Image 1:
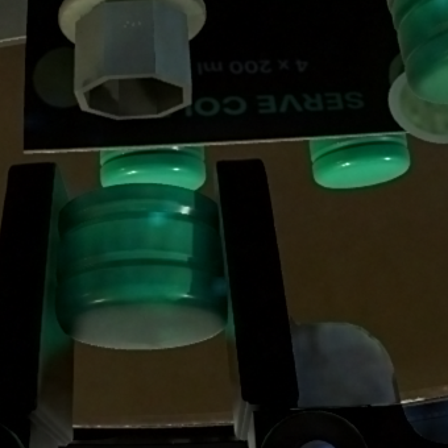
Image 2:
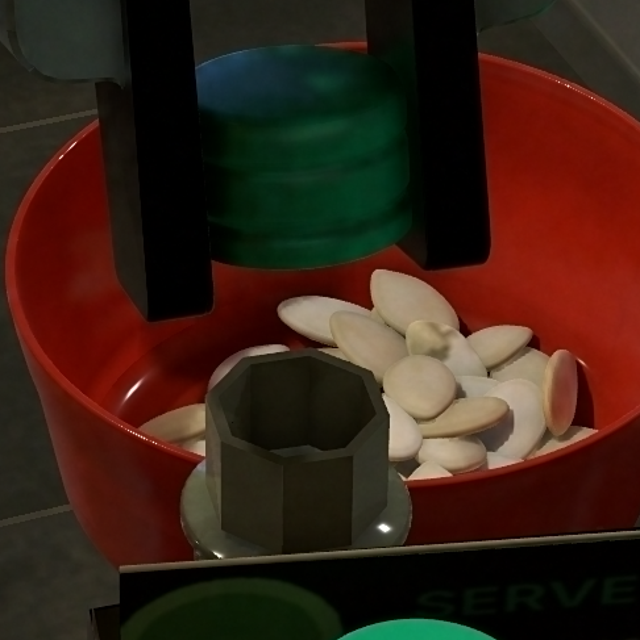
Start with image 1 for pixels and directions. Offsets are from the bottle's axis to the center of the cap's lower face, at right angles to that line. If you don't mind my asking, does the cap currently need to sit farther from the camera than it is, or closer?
farther
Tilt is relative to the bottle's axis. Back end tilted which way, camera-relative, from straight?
Toward the camera.
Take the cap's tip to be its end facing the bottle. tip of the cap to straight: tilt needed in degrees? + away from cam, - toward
-15°
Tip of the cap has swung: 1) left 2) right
2
